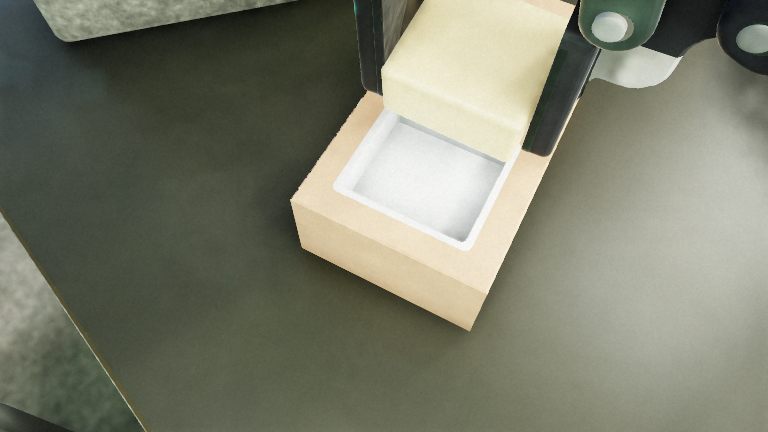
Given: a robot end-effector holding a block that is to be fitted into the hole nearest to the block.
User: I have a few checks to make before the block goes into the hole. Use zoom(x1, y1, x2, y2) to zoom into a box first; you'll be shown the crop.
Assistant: zoom(240, 0, 590, 350)
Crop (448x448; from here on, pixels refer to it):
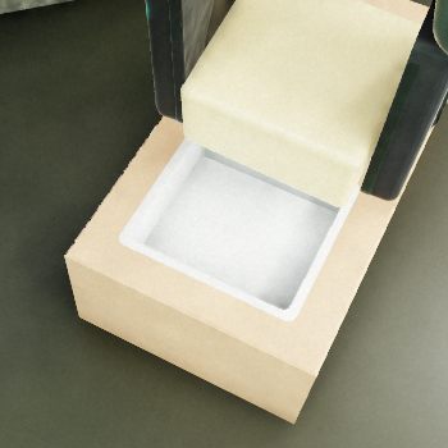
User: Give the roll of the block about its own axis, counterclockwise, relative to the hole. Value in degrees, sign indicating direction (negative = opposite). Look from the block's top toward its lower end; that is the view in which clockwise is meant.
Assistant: -1
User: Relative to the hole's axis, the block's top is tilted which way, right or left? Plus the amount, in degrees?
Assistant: Left, 1°
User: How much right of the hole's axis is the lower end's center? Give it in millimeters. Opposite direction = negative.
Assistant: 7
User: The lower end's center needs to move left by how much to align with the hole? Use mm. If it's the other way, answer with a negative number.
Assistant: 7
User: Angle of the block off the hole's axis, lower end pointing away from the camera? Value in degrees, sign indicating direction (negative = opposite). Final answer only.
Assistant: 9
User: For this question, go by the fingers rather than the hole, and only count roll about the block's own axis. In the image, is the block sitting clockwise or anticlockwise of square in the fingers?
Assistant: clockwise
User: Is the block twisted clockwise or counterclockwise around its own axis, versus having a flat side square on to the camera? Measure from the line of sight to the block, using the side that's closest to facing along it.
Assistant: Clockwise
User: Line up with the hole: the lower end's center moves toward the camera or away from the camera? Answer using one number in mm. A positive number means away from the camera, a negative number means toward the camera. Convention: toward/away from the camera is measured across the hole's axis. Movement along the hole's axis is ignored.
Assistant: -13
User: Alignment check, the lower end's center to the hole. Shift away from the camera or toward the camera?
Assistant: Toward
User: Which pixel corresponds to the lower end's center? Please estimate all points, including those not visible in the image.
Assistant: [296, 111]
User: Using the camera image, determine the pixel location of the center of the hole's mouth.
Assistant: [242, 212]
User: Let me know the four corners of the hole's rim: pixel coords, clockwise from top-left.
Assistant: [202, 126], [350, 188], [287, 312], [128, 238]
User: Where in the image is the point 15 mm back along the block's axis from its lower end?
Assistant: [305, 60]
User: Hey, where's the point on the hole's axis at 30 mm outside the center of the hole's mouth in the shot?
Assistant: [257, 109]
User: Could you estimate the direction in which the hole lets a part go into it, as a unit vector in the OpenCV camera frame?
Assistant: [-0.02, 0.48, 0.88]
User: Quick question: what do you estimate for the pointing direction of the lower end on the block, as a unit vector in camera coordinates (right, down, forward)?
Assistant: [0.04, 0.35, 0.94]
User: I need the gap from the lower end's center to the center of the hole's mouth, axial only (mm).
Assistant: 17 mm
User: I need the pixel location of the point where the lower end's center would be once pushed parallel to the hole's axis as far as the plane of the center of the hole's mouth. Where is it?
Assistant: [284, 166]
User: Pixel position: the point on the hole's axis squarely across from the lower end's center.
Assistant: [250, 159]
